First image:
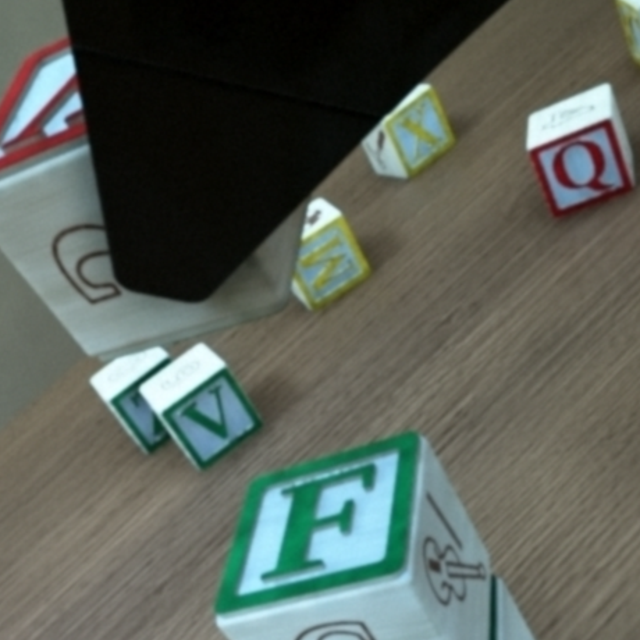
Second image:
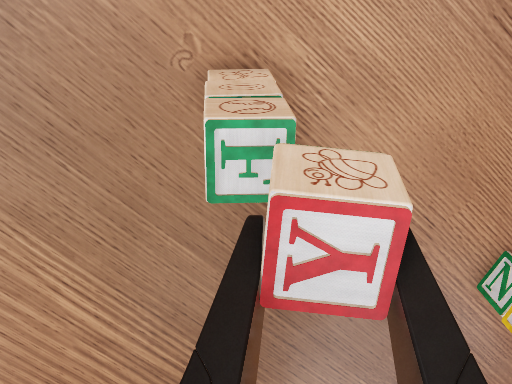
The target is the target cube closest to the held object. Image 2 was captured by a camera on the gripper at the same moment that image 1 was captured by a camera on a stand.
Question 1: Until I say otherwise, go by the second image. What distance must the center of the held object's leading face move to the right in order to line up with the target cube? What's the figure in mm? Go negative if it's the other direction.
-17

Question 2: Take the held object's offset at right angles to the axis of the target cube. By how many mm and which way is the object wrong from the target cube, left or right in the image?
17 mm right

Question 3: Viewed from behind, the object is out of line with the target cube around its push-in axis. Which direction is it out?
Clockwise

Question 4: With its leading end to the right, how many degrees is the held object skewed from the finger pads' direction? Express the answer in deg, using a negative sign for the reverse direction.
0

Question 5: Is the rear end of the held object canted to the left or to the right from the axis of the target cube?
Left

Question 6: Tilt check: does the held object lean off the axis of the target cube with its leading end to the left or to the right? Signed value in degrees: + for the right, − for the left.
10

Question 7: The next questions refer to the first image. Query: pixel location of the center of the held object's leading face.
(209, 266)

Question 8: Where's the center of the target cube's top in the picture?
(317, 519)

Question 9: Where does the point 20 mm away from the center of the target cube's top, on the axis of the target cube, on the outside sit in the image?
(249, 414)

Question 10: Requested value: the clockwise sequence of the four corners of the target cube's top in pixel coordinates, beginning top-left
(250, 479), (419, 427), (402, 570), (210, 615)

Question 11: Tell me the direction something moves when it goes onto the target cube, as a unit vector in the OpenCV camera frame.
[0.48, 0.69, 0.54]

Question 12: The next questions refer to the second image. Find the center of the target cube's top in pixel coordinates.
(250, 162)

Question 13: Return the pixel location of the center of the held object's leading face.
(324, 198)

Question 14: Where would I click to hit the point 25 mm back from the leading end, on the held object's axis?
(330, 249)

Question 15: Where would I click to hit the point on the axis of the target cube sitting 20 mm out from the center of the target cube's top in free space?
(255, 186)

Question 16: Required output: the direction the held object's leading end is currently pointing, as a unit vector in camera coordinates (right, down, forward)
[0.07, -0.44, 0.89]

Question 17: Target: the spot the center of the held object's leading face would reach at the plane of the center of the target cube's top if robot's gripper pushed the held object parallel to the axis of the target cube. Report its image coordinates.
(302, 155)

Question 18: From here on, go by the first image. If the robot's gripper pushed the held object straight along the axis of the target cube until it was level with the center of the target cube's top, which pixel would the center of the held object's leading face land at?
(320, 447)
